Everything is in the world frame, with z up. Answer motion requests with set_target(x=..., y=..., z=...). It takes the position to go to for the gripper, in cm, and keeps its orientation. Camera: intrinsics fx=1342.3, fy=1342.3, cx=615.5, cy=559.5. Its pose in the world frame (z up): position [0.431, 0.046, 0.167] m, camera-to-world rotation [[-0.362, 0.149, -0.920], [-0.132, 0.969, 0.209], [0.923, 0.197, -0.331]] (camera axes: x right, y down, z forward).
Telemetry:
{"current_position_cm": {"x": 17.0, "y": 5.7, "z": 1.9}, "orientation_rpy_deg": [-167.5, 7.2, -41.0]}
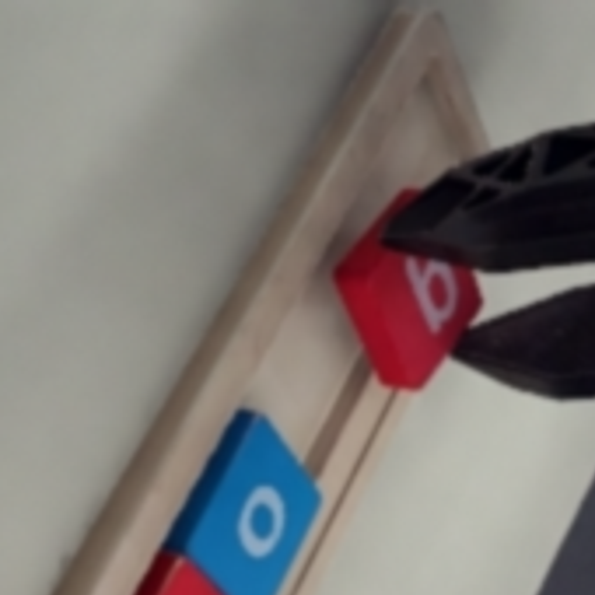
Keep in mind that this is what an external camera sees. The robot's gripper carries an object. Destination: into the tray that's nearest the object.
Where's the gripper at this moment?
{"x": 17.0, "y": 5.7, "z": 1.9}
